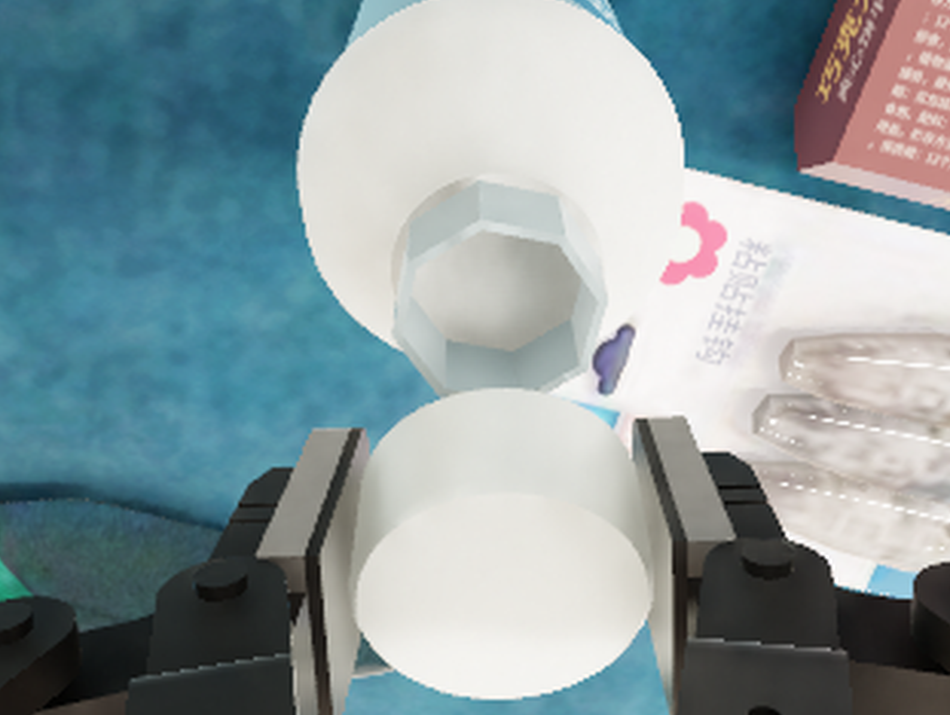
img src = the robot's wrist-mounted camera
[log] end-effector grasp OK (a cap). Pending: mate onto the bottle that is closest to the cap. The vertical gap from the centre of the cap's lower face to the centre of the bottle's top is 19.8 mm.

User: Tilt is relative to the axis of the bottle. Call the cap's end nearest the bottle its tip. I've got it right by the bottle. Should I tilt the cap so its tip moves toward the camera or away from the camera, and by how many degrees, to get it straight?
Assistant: Tip away from the camera, 5°
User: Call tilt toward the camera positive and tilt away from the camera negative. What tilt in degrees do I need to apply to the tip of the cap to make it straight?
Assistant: -5°
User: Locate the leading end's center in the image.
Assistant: x=500, y=499
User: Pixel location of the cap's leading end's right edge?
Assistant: x=639, y=492
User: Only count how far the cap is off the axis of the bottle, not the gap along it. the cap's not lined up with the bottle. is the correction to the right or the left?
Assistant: to the right
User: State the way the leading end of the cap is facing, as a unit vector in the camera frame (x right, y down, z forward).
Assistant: [-0.04, -0.51, 0.86]
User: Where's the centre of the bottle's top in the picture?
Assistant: x=499, y=318
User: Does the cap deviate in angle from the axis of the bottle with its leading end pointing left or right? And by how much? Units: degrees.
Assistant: 0°
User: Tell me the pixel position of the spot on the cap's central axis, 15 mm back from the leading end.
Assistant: x=503, y=587
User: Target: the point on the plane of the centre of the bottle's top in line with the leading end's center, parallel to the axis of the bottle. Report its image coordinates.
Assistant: x=496, y=412
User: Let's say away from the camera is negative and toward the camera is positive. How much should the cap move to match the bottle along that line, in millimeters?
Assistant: +16 mm
